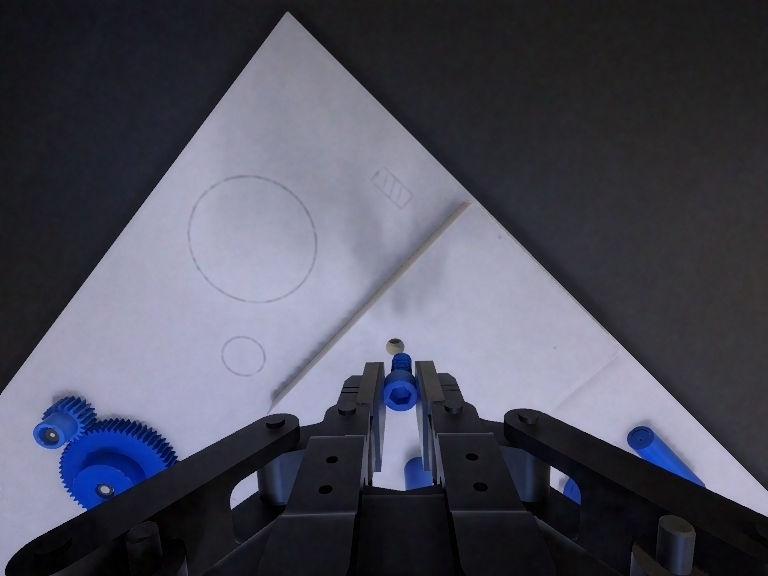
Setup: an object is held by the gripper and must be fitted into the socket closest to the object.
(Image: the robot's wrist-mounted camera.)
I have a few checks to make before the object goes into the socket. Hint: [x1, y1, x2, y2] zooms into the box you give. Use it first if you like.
[340, 300, 460, 420]
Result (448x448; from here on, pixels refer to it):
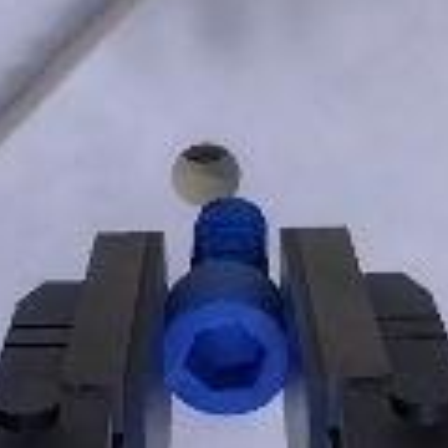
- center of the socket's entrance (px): (205, 176)
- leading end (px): (230, 227)
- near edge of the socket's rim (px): (203, 144)
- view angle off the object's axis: 26°
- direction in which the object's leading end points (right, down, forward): [0.07, -0.28, 0.96]
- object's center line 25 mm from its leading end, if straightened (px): (241, 343)
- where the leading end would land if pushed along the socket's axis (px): (222, 132)

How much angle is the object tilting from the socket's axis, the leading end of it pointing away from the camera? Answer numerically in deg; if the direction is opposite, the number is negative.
1

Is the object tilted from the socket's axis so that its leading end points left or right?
right

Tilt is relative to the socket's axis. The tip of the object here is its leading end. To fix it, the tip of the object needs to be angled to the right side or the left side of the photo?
It needs to be angled to the left side.

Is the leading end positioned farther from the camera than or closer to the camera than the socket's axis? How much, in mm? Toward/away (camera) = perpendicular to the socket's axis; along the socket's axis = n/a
closer, 5.9 mm

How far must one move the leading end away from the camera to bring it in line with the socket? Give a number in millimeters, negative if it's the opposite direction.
5.9
